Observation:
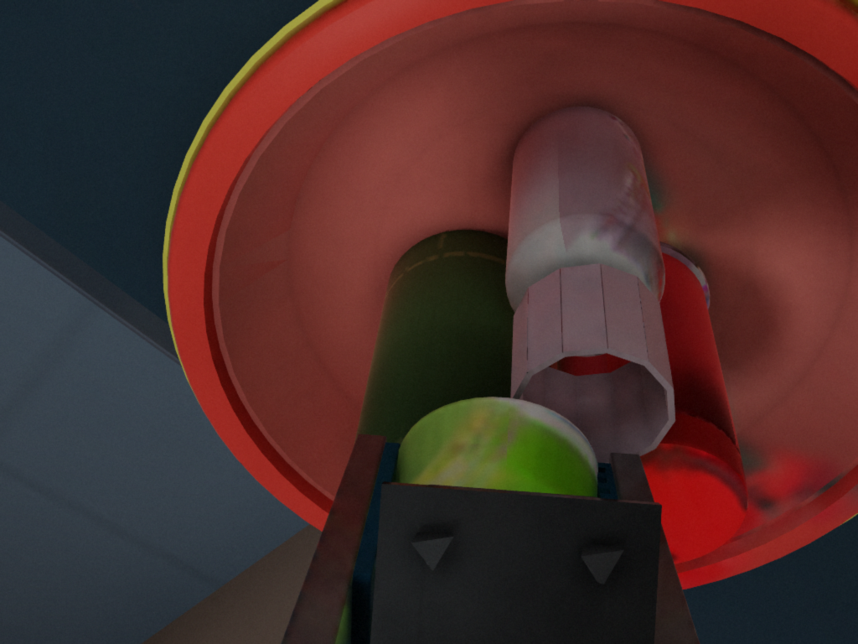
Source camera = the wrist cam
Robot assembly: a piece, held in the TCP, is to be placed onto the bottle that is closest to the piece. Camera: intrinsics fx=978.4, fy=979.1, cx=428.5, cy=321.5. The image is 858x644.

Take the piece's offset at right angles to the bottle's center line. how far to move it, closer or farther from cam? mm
closer, 2.1 mm

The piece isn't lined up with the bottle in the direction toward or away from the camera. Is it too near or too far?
Too far

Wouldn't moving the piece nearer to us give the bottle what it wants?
Yes

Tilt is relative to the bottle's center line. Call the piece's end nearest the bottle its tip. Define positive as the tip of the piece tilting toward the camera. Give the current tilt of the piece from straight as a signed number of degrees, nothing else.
2

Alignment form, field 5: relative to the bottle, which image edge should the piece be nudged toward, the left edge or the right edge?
Right edge
